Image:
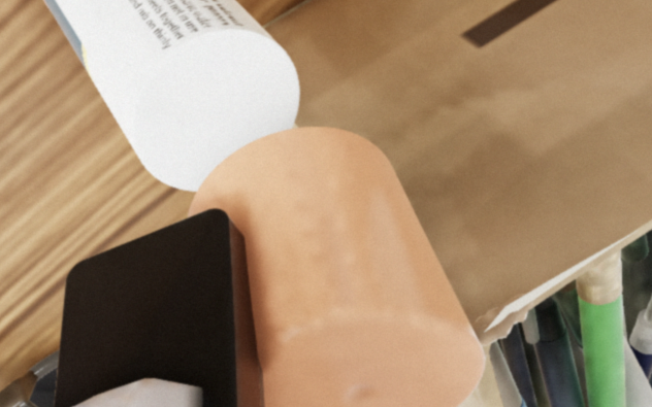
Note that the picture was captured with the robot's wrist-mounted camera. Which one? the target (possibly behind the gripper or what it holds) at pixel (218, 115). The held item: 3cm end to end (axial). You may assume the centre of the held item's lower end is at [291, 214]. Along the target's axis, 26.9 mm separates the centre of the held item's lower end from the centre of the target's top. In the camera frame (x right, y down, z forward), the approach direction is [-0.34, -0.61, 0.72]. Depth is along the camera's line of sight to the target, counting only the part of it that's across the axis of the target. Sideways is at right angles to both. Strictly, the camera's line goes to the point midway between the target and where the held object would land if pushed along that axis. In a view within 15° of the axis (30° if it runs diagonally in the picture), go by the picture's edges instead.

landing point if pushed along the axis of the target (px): [216, 115]
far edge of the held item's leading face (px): [336, 272]
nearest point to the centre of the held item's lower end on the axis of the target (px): [294, 213]
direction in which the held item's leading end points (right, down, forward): [-0.17, -0.71, 0.68]
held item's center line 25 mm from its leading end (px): [347, 361]
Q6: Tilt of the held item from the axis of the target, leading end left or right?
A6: right
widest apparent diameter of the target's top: 181 px
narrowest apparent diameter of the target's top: 146 px
